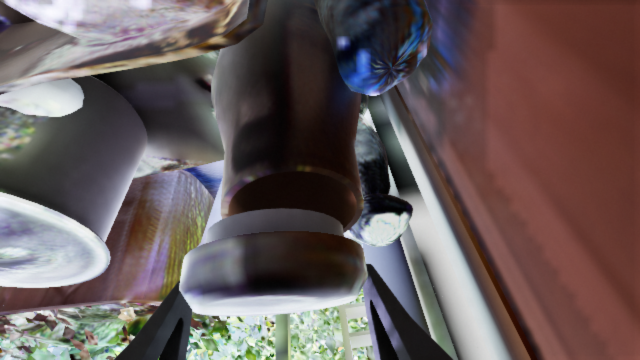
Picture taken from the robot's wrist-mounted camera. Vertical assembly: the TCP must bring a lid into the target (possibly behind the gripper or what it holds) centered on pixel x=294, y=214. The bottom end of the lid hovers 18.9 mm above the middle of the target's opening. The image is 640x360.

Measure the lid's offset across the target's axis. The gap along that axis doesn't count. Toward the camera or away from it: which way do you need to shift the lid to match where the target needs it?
Away
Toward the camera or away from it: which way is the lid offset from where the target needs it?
Toward
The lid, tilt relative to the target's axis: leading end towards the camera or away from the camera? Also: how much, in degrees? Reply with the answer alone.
towards, 11°
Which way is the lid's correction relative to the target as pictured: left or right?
Right
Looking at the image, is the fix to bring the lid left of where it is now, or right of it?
The fix is to bring it right.
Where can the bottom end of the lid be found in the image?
(277, 236)
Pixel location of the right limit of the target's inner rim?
(356, 211)
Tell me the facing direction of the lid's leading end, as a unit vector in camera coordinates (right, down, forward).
[-0.09, -0.86, 0.50]
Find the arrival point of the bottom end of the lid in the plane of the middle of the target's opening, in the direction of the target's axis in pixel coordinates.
(277, 205)
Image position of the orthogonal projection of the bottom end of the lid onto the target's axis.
(295, 244)
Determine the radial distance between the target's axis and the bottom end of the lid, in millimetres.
13 mm
